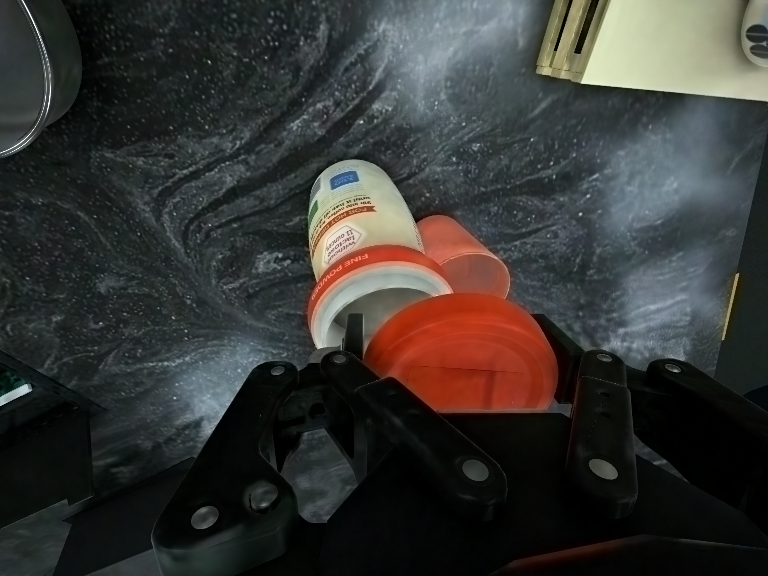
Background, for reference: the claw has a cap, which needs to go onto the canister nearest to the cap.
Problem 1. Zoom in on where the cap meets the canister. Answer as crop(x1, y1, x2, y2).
crop(250, 140, 660, 550)
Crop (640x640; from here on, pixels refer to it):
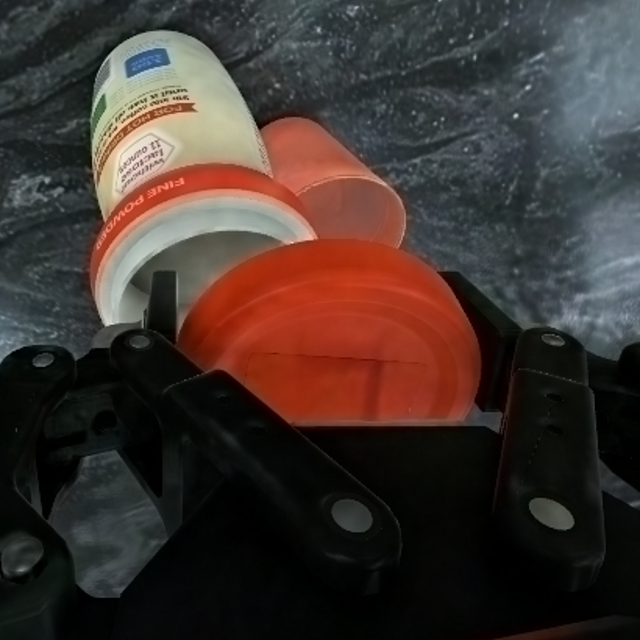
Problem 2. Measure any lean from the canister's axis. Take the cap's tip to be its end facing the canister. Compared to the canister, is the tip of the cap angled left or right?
Right.
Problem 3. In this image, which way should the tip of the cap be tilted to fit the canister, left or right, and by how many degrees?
Left, 7 degrees
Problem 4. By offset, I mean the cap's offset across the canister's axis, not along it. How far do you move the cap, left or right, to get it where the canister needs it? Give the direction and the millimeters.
21.8 mm left
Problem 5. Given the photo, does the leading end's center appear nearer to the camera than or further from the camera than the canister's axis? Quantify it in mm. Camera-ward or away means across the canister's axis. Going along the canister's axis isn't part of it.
2.8 mm nearer
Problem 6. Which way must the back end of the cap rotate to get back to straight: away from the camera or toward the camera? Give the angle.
Away from the camera, 7°
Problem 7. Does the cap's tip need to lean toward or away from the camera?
It needs to lean toward the camera.
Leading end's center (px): [317, 359]
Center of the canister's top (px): [218, 311]
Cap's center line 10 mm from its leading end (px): [325, 388]
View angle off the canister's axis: 45°
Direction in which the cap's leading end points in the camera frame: [-0.03, -0.52, 0.86]
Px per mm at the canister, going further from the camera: 2.3
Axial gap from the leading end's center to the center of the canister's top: 30.6 mm
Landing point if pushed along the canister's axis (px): [284, 281]
